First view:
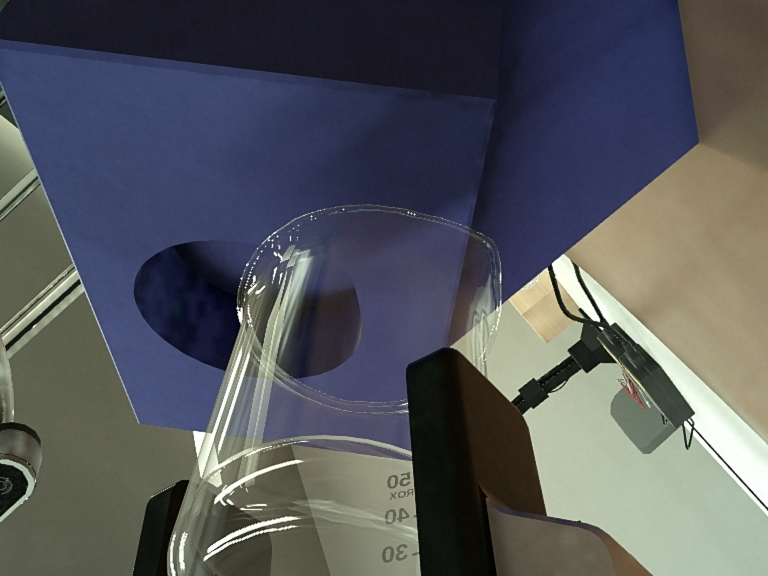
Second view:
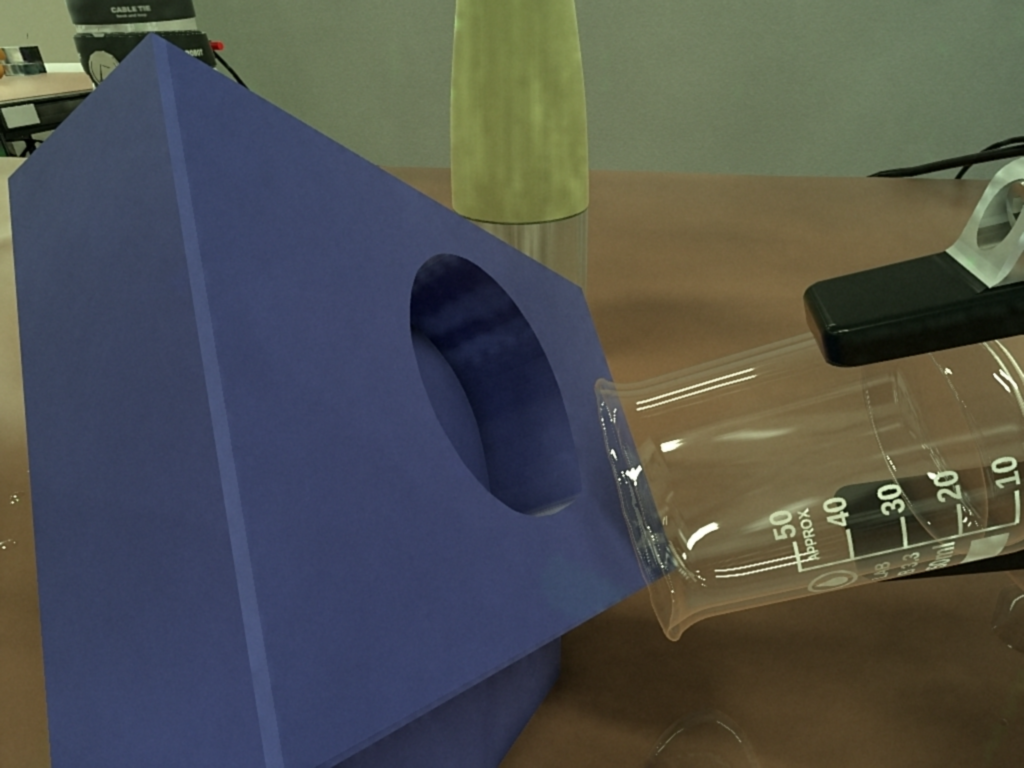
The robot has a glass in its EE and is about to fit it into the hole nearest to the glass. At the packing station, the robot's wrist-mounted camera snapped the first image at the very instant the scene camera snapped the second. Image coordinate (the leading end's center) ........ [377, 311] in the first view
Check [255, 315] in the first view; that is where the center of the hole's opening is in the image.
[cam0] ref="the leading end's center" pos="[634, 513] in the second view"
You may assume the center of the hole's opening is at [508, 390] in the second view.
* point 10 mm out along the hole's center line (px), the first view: [244, 354]
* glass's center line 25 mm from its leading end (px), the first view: [366, 406]
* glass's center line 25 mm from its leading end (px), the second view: [769, 479]
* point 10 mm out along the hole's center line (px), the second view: [556, 369]
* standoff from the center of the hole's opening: 9 mm
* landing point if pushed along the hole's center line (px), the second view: [593, 526]
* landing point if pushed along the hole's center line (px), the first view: [382, 275]
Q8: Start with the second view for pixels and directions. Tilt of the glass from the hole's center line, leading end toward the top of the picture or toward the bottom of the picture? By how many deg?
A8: 5° up
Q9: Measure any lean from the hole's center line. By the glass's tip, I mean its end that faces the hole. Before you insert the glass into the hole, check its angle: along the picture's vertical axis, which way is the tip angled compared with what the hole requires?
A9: Up
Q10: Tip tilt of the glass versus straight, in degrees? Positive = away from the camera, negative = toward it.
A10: -15°
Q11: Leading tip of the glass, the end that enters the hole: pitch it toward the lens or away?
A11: Away
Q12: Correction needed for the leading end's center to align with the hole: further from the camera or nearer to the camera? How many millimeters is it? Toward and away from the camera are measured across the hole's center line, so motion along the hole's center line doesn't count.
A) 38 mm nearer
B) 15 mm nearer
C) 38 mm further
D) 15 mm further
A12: B
